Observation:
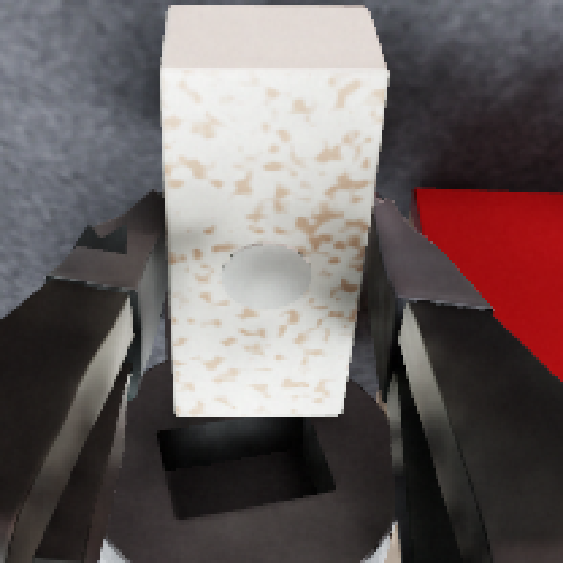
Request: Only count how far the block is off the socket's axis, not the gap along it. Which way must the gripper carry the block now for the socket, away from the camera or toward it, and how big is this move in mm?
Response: Toward the camera, 2.8 mm.

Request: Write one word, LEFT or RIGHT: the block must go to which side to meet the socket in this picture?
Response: LEFT

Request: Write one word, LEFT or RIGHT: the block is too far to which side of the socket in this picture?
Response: RIGHT

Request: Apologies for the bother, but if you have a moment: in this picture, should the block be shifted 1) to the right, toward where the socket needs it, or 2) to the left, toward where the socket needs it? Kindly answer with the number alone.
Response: 2

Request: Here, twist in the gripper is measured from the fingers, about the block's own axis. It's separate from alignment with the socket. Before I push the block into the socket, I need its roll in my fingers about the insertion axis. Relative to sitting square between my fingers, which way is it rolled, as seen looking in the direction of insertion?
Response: Counterclockwise

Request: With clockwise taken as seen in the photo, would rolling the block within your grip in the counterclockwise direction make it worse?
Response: Yes

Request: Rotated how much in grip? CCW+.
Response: +5°

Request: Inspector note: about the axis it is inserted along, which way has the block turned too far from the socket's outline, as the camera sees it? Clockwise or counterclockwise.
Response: clockwise
